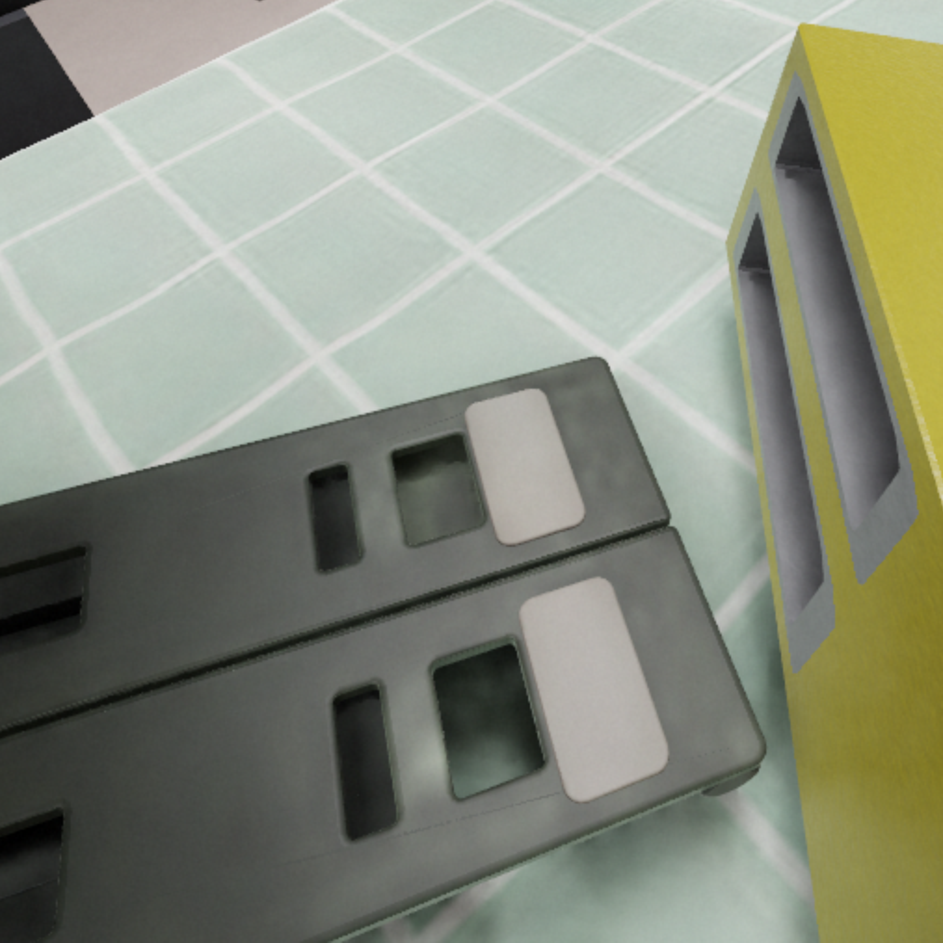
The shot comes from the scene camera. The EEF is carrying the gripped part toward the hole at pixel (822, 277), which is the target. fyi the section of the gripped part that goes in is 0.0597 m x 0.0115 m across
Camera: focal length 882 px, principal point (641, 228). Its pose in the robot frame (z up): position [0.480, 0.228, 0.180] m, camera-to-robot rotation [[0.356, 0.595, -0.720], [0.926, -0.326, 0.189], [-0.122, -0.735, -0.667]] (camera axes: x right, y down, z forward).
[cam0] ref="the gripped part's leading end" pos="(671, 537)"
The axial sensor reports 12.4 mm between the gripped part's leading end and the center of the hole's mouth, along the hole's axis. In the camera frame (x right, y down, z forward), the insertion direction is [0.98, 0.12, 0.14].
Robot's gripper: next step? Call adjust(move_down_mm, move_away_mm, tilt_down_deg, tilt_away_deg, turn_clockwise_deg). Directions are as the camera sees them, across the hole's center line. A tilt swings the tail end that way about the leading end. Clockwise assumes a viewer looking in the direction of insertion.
adjust(-35.1, -20.3, -19, 6, 0)
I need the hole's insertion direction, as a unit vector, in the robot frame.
[0.32, 0.90, -0.30]
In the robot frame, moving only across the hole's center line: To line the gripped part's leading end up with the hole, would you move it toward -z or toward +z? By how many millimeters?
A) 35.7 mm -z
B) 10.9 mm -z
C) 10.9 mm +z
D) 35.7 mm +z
D
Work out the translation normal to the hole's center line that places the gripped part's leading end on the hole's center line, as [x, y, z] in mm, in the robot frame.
[-11.1, 15.7, 35.7]
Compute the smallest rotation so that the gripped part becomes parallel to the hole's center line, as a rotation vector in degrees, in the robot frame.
[-9, -3, -18]
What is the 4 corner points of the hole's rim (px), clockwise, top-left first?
(800, 91), (903, 464), (853, 538), (773, 165)
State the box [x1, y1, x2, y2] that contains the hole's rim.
[773, 91, 903, 538]
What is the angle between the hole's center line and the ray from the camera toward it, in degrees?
70 degrees
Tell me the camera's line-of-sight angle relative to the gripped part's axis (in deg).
76 degrees
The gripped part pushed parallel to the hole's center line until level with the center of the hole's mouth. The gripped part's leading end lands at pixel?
(758, 543)
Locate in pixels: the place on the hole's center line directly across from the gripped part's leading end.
(725, 266)
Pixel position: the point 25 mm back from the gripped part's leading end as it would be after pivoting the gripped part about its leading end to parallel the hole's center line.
(488, 525)
